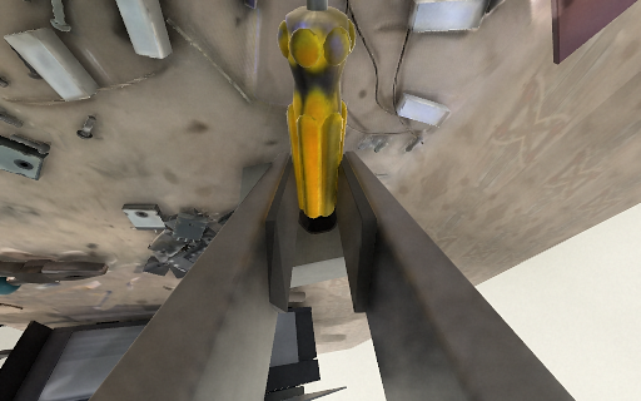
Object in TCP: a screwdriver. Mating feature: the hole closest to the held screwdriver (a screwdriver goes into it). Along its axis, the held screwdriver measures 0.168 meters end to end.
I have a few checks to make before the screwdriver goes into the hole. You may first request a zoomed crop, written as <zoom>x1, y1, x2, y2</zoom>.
<zoom>160, 20, 430, 290</zoom>
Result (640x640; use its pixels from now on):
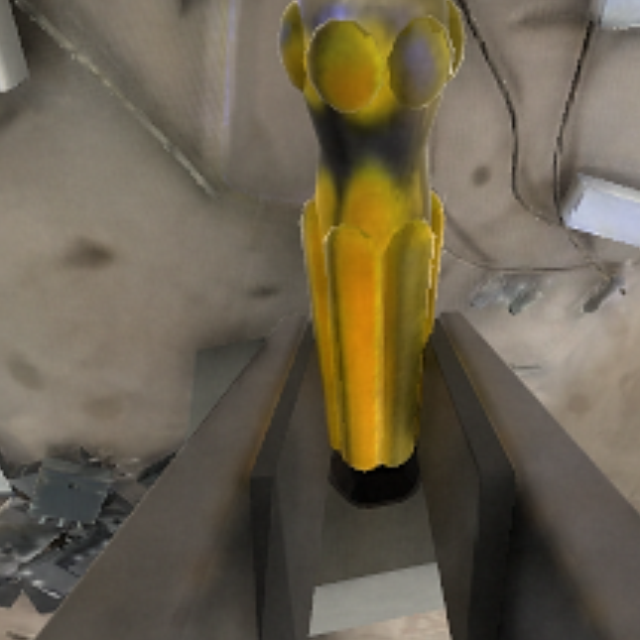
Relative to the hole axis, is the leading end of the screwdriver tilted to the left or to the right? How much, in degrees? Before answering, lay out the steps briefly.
Leading end at (373, 440)
50 mm back along its center line: (372, 193)
If it were straight, that would be at (327, 194)
The difference has a component of 44.3 px to the right
At about 8.01 px/mm, that's 44.3 / 8.01 = 5.5 mm
Its tail end leans asin(5.5 / 50) = 6° that way, so its leading end points to the left
So: left, 6°
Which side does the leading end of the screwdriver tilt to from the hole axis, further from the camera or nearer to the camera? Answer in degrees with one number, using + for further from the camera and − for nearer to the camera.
+2
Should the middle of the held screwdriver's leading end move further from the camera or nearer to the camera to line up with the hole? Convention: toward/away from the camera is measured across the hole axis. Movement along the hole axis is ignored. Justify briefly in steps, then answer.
Leading end at (373, 440), hole at (377, 464)
Gap along the axis ≈ 10.3 mm
Pushed straight in, it lands at (379, 470)
Its miss has a component of 6.3 px nearer to the camera
Scale that way ≈ 3.74 px/mm
Offset = 6.3 / 3.74 = 1.7 mm
So: further
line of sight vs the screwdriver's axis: 38°
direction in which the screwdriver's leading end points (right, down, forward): [-0.01, 0.63, 0.77]
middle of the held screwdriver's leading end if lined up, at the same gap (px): (371, 434)
